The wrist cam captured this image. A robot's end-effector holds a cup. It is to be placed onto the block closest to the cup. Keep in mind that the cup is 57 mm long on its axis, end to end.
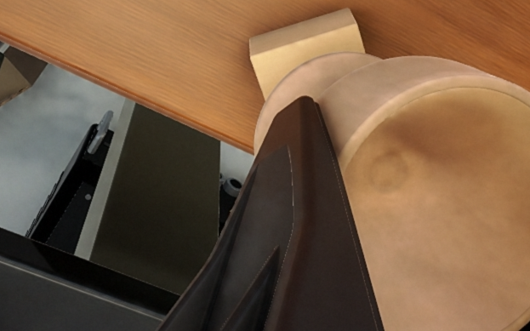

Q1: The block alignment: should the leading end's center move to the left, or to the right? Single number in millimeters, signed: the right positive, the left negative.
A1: -1.8
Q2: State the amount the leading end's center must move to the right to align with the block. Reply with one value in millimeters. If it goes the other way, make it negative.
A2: -1.8
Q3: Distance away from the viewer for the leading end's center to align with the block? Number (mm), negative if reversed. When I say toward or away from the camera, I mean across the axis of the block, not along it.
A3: -2.4
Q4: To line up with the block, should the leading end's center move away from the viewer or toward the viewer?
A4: toward
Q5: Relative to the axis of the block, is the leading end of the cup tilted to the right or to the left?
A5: left
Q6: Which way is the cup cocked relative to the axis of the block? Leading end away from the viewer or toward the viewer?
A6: away
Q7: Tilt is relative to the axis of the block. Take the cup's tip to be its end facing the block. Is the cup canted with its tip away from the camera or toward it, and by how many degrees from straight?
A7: Tip away from the camera, 10°
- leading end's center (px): (340, 139)
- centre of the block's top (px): (318, 88)
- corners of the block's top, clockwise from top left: (248, 56), (357, 22), (384, 118), (281, 150)
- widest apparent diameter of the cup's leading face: 179 px
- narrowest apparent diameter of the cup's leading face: 163 px
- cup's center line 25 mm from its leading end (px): (380, 168)
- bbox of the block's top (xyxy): [248, 22, 384, 150]
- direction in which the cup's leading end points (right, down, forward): [-0.32, -0.12, 0.94]
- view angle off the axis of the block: 24°
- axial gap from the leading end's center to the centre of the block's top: 25.5 mm
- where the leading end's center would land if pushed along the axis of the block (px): (327, 94)
